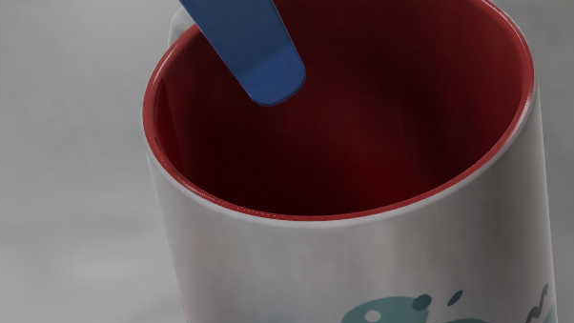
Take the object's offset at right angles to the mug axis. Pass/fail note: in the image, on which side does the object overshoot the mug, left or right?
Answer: Left

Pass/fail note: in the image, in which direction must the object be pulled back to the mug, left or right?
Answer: Right

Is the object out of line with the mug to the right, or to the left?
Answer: left

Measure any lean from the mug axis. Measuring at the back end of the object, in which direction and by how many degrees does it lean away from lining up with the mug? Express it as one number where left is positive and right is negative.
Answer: +17°

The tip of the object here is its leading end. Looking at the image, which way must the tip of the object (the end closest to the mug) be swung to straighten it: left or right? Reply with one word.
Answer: left
